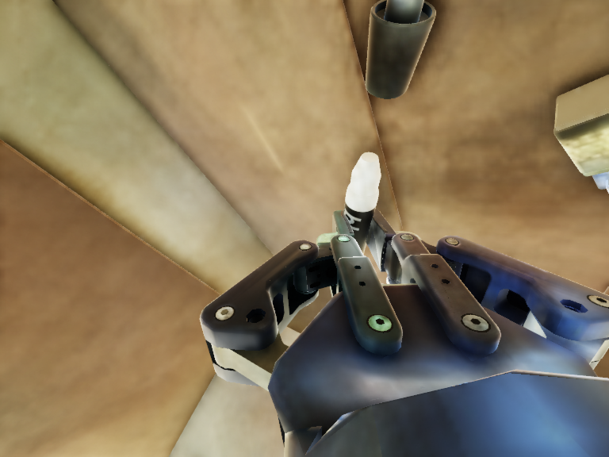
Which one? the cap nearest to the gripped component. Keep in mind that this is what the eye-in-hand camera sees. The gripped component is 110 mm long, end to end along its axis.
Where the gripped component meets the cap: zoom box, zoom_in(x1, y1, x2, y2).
zoom_in(290, 40, 480, 230)
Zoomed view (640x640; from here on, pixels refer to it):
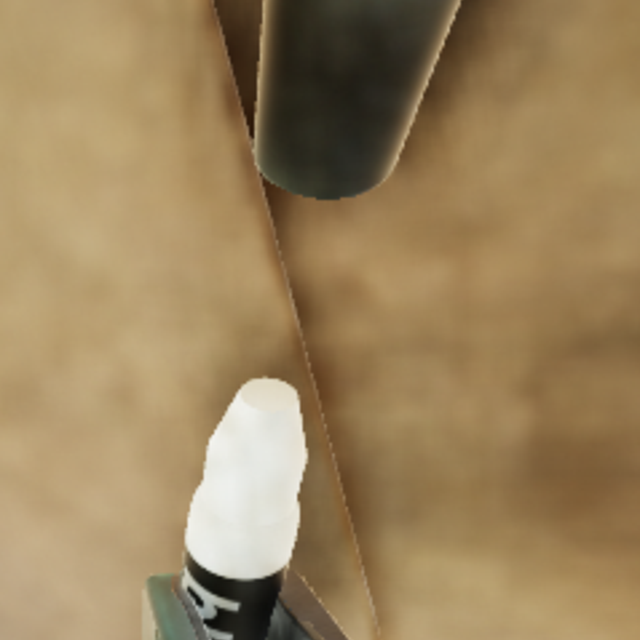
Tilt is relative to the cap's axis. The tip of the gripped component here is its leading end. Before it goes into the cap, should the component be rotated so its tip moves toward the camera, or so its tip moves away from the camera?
It should be rotated so its tip moves toward the camera.
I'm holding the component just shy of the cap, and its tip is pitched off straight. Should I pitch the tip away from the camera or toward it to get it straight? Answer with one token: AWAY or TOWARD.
TOWARD
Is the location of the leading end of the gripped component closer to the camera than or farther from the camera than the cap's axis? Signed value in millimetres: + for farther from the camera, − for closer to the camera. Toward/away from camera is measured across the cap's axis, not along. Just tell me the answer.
-2.9
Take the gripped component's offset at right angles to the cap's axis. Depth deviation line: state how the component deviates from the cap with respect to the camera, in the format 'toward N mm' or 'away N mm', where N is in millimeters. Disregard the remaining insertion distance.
toward 2.9 mm
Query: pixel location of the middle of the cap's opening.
(323, 155)
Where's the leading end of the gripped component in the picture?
(268, 394)
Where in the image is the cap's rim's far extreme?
(331, 118)
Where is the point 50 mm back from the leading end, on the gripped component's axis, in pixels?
(221, 626)
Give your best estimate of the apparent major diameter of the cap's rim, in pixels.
136 px
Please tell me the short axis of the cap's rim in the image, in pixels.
78 px
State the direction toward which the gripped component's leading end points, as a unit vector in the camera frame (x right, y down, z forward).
[-0.01, -0.64, -0.77]
